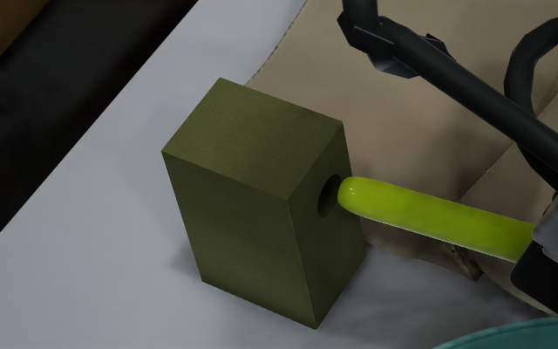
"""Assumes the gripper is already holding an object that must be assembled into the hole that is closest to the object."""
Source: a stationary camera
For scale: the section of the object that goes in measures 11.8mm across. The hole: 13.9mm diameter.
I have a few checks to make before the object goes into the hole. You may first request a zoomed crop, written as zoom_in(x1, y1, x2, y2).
zoom_in(300, 90, 500, 290)
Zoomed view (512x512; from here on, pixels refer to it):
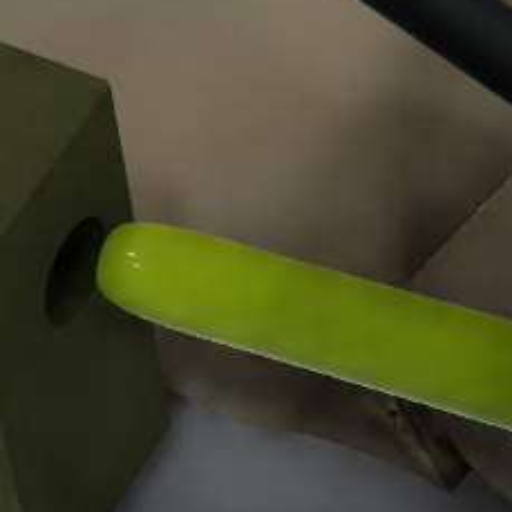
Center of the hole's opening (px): (75, 271)
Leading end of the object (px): (108, 258)
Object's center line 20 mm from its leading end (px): (263, 302)
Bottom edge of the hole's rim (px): (54, 326)
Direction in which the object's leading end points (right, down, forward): [-0.88, -0.25, 0.40]
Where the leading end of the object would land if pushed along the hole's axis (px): (72, 244)
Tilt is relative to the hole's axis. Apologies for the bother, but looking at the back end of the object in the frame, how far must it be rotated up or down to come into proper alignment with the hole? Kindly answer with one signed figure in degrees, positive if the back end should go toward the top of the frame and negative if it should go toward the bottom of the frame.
-5°
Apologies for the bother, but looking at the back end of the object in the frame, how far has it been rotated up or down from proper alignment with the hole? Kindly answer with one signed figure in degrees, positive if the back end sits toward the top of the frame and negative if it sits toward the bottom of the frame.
+5°
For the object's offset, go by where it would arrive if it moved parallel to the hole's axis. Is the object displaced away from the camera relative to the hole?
No
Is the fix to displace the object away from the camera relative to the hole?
Yes
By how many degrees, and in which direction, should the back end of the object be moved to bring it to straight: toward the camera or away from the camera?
2°, toward the camera
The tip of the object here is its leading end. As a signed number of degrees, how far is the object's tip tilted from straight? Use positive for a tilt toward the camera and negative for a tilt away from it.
+2°
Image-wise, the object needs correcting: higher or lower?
Lower
